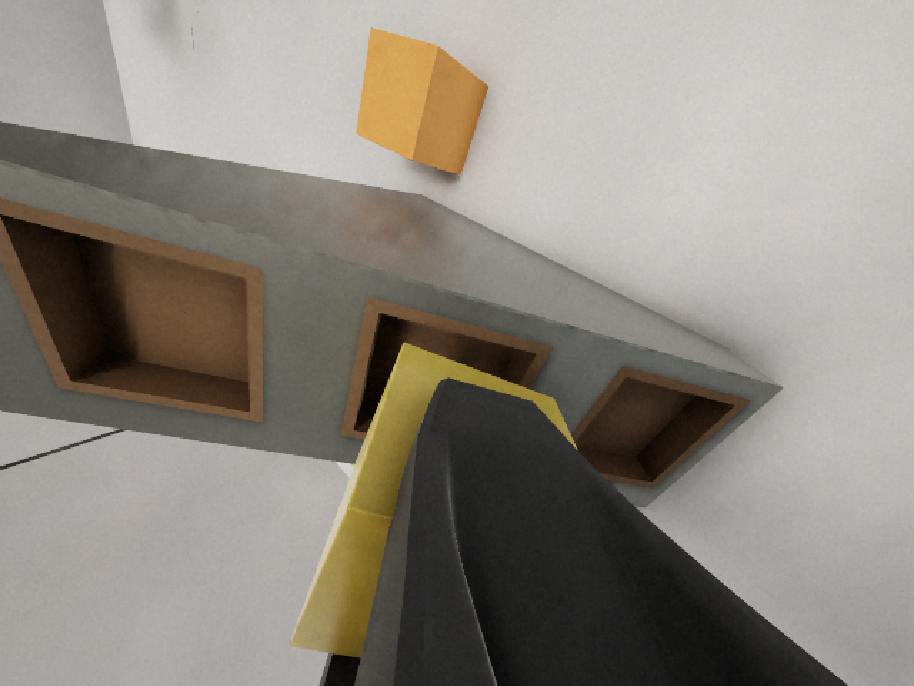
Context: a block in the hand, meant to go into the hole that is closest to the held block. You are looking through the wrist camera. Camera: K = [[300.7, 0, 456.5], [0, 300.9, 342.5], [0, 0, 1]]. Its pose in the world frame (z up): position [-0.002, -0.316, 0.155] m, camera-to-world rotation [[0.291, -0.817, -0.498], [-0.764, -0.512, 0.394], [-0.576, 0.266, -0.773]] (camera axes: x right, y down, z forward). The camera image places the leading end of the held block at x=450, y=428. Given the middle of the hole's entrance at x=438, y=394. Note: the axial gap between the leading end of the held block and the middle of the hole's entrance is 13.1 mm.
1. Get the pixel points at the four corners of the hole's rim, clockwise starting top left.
x=378, y=312, x=536, y=353, x=481, y=452, x=353, y=430
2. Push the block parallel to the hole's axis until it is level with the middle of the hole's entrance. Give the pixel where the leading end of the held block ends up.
x=449, y=395
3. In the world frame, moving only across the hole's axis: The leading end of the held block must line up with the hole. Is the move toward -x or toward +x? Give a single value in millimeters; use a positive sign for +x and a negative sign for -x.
0
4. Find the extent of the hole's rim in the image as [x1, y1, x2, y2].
[353, 312, 536, 452]
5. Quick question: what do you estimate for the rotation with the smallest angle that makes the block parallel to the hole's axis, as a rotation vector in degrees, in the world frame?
[4, -3, -2]
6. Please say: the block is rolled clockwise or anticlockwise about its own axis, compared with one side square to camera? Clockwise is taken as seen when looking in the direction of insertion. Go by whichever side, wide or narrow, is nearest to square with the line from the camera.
Clockwise
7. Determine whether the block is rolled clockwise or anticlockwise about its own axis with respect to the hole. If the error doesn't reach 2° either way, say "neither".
Clockwise
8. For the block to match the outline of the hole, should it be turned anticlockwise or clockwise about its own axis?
Anticlockwise
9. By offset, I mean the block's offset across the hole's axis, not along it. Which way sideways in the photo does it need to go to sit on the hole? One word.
left
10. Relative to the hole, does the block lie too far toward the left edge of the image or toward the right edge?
It lies too far toward the right edge.
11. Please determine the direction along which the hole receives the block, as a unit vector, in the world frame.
[0.00, 0.65, -0.76]
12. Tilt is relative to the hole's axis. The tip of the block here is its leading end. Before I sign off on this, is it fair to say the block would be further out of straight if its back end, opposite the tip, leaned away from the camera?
No
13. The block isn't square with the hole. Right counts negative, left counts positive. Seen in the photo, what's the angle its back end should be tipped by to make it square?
-3°
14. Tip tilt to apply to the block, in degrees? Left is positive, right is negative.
+3°
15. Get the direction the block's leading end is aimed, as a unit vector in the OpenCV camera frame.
[0.00, -0.46, 0.89]
